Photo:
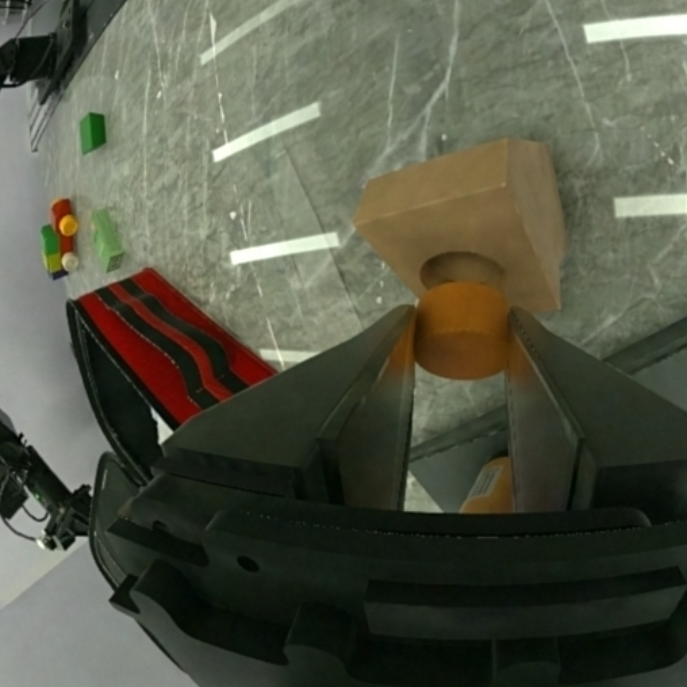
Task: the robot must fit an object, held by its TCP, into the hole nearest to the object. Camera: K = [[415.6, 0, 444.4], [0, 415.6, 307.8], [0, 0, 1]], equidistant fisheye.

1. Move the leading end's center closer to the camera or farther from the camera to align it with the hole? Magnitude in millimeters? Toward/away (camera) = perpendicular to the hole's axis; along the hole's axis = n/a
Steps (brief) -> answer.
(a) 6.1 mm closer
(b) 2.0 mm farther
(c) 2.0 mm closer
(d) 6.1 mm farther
Leading end at (464, 313), hole at (464, 280)
Gap along the axis ≈ 16.2 mm
Pushed straight in, it lands at (469, 269)
Its miss has a component of 11.3 px closer to the camera
Scale that way ≈ 1.85 px/mm
Offset = 11.3 / 1.85 = 6.1 mm
Answer: d
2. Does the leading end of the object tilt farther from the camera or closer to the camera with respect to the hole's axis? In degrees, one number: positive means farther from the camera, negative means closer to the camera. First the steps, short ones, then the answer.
If it were straight, the object would be seen about 59° from end-on
It's seen about 54° from end-on
Its back end leans 59 - 54 = 5° closer to the camera, so its leading end points farther from the camera
Answer: +5
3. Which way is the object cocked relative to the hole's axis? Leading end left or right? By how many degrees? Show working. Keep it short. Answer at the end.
Leading end at (464, 313)
10 mm back along its center line: (463, 342)
If it were straight, that would be at (460, 343)
The difference has a component of 2.6 px right
At about 3.58 px/mm, that's 2.6 / 3.58 = 0.7 mm
Its back end leans asin(0.7 / 10) = 4° that way, so its leading end points left
Answer: Left, 4 degrees
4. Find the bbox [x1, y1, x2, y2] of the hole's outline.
[419, 251, 509, 304]
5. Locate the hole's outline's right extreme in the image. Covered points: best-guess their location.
(508, 285)
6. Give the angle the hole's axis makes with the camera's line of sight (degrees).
55 degrees
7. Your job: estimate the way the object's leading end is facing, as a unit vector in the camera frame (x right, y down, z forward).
[0.05, -0.80, 0.60]
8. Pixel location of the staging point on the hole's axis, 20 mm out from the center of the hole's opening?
(457, 334)
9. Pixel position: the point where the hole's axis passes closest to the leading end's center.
(458, 323)
